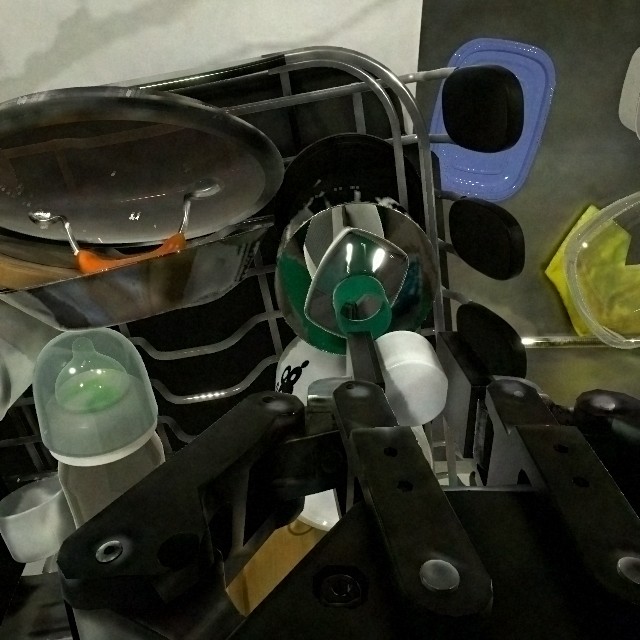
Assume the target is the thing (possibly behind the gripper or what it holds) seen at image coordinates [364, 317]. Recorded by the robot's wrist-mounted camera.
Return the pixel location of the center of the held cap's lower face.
(398, 363)

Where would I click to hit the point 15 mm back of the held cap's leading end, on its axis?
(408, 390)

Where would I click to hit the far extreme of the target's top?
(371, 340)

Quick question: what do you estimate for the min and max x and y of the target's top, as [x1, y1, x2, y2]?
[336, 291, 391, 341]

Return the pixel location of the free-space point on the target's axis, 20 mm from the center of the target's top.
(371, 342)

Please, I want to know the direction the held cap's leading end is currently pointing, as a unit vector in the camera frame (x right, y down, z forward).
[-0.05, -0.44, 0.89]

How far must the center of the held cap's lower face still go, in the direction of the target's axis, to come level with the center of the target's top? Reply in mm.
31.6 mm

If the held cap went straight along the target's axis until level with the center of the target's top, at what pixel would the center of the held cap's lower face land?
(384, 320)

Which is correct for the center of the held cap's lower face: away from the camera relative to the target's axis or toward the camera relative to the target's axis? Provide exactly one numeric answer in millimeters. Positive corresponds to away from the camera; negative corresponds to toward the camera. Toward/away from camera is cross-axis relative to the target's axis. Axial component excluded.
3.5

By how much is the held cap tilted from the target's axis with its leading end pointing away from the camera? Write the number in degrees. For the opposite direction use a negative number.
-1

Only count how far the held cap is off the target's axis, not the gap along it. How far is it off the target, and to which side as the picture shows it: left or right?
6.5 mm to the right

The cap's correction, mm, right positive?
-6.5 mm
